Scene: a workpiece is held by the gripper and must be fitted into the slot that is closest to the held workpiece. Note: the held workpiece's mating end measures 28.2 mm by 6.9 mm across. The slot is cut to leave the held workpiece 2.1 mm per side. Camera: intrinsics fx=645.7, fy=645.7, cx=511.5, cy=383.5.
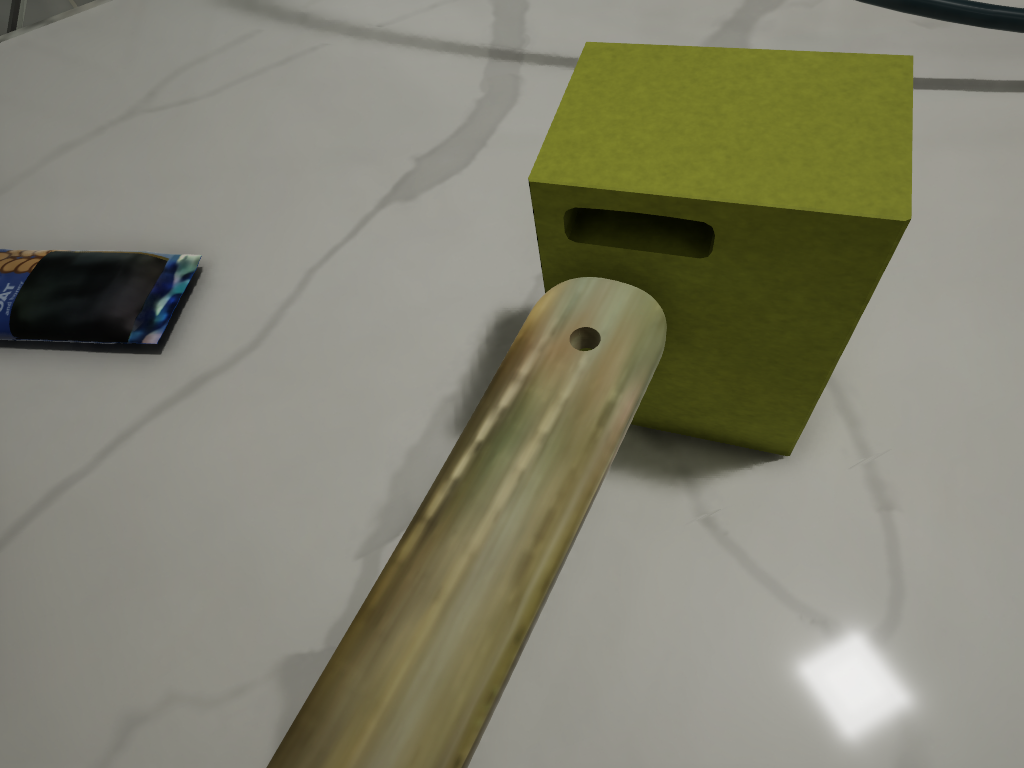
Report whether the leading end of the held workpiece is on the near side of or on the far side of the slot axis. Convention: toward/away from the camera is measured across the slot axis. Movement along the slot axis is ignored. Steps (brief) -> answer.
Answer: Leading end at x=617, y=287, slot at x=636, y=232
Gap along the axis ≈ 12.3 mm
Pushed straight in, it lands at x=629, y=245
Its miss has a component of 15.0 px to the far side
Scale that way ≈ 3.25 px/mm
Offset = 15.0 / 3.25 = 4.6 mm
Final answer: far side

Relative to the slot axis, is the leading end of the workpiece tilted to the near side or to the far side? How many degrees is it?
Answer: far side, 2°

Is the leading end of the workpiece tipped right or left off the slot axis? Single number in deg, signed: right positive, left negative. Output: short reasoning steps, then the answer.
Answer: Leading end at x=617, y=287
50 mm back along its center line: x=515, y=483
If it were straight, that would be at x=554, y=503
The difference has a component of 42.4 px left
At about 5.71 px/mm, that's 42.4 / 5.71 = 7.4 mm
Its tail end leans asin(7.4 / 50) = 9° that way, so its leading end points right
Final answer: 9
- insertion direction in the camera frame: [0.30, -0.83, 0.47]
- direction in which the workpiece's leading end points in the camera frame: [0.44, -0.76, 0.48]
